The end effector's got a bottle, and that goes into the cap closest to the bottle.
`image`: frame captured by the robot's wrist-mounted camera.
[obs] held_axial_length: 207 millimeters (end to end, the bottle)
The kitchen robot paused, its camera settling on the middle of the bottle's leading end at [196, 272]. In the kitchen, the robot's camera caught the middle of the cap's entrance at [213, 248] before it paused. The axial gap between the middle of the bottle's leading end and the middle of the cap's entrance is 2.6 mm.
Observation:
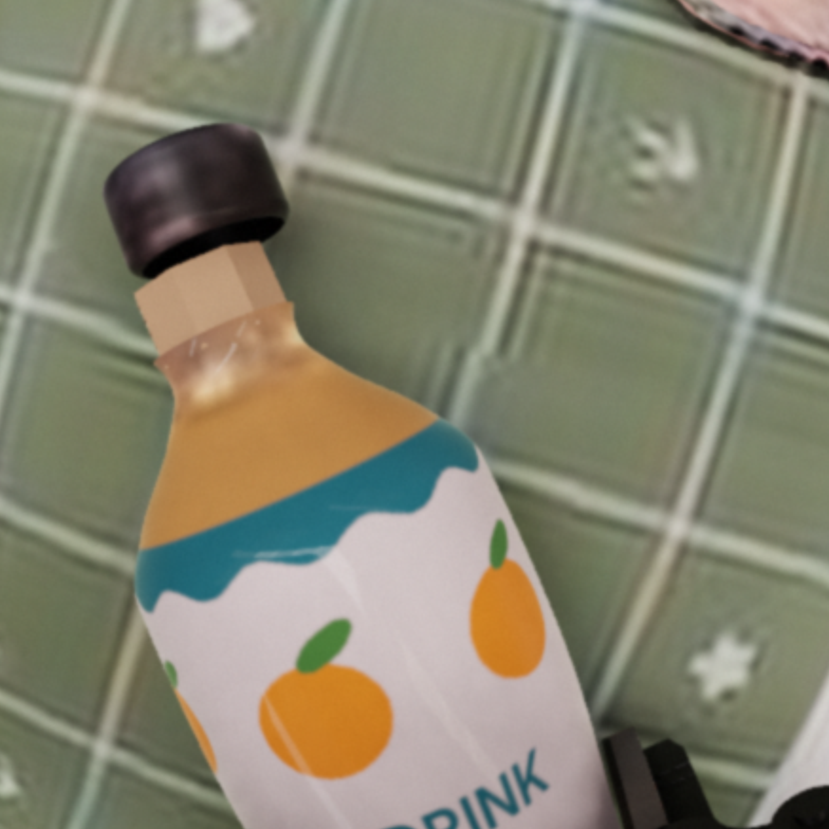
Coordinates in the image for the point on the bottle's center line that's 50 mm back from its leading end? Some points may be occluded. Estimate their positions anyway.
[313, 539]
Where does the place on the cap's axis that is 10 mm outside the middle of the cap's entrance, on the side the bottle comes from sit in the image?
[234, 301]
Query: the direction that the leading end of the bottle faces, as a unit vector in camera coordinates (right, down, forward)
[-0.40, -0.91, 0.12]
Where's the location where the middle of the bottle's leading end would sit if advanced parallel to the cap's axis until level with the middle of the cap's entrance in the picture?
[191, 259]
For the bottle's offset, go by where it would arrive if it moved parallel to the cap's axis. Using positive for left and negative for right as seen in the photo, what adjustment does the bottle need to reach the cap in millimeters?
-4 mm
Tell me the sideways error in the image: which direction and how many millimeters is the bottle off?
Left, 4 mm
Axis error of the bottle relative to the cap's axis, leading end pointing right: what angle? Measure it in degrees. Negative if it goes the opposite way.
-3
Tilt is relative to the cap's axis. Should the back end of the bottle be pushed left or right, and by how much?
Left, 3°
